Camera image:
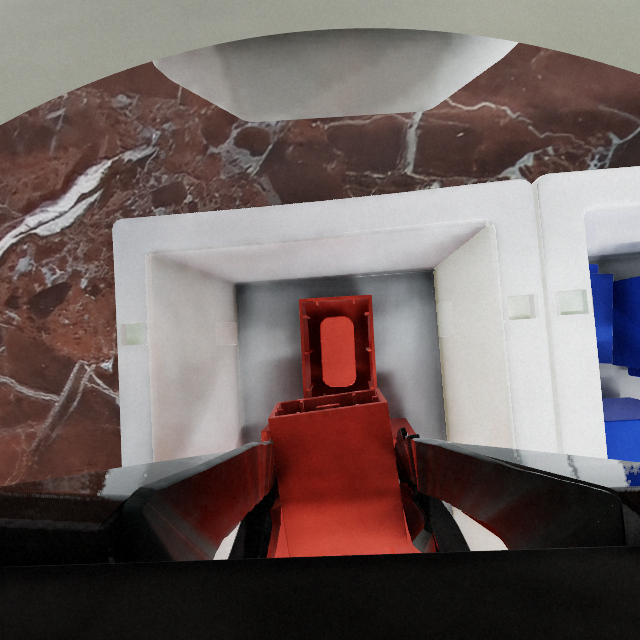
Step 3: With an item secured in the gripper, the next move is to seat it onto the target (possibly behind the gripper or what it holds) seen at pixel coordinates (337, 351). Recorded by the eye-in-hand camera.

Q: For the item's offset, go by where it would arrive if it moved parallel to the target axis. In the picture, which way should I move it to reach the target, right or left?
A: left

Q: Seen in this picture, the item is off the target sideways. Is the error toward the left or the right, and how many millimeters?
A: Toward the right, 1.1 mm

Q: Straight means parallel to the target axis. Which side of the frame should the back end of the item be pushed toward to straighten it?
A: Left

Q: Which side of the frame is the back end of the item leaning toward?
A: Right

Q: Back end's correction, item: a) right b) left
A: b

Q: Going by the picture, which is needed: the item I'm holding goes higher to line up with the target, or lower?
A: higher

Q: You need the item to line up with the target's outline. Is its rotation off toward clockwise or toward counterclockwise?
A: It's off toward counterclockwise.

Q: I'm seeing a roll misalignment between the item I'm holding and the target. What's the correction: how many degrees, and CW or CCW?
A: 5° CW

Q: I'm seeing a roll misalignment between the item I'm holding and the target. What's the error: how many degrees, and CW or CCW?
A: 5° CCW

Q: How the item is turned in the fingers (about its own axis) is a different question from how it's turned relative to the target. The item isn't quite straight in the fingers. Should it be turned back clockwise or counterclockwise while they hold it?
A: It should be turned back clockwise, 5 degrees.

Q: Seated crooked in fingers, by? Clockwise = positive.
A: -5°

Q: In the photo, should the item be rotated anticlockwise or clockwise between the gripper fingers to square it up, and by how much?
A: It should be rotated 5° clockwise between the fingers.

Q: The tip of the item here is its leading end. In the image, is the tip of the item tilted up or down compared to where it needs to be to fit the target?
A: up
